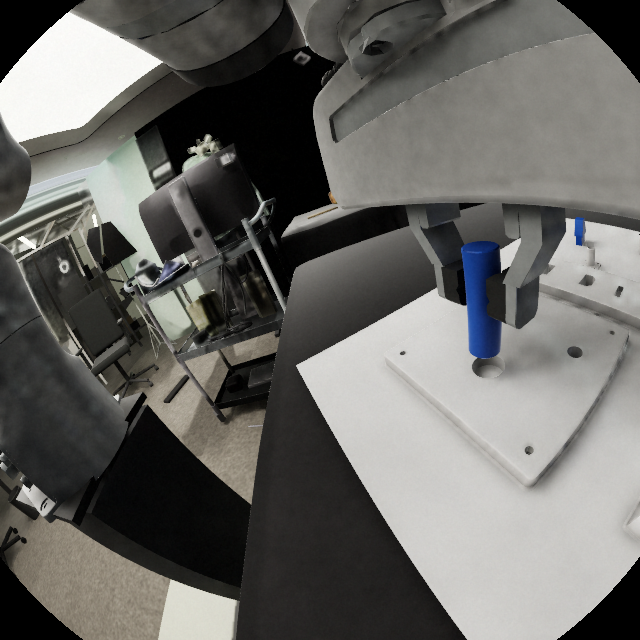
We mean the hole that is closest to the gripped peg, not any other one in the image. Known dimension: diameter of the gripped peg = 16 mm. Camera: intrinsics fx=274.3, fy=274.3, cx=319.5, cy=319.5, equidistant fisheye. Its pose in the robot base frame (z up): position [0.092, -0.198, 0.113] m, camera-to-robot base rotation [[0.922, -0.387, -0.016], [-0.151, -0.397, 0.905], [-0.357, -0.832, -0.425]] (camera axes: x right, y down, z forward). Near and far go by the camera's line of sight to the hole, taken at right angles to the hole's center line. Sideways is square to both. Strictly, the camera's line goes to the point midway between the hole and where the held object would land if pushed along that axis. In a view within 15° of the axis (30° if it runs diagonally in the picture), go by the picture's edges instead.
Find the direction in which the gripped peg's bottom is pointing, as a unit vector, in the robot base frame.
[-0.07, -0.01, -1.00]
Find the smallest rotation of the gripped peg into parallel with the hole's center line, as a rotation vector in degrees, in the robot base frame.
[1, -4, 0]
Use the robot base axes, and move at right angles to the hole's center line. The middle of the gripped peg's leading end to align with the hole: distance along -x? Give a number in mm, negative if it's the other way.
-2.2
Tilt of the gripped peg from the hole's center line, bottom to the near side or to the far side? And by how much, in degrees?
near side, 3°
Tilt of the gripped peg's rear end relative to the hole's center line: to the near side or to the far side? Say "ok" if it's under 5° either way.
ok
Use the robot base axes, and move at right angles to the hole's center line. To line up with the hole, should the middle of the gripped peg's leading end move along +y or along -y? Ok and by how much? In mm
-y, 0.2 mm
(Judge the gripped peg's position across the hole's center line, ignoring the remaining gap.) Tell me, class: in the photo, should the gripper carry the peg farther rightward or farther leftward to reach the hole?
It should carry it farther rightward.
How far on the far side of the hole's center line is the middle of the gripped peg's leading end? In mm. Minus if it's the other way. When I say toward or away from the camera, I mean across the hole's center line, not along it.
-1.2
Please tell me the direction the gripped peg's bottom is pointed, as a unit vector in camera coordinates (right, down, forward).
[0.30, 0.86, 0.41]
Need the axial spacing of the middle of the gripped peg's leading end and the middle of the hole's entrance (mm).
12.0 mm
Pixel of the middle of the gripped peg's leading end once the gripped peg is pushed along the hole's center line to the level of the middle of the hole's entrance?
x=484, y=367
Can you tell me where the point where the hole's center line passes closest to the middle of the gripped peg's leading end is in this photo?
x=488, y=347
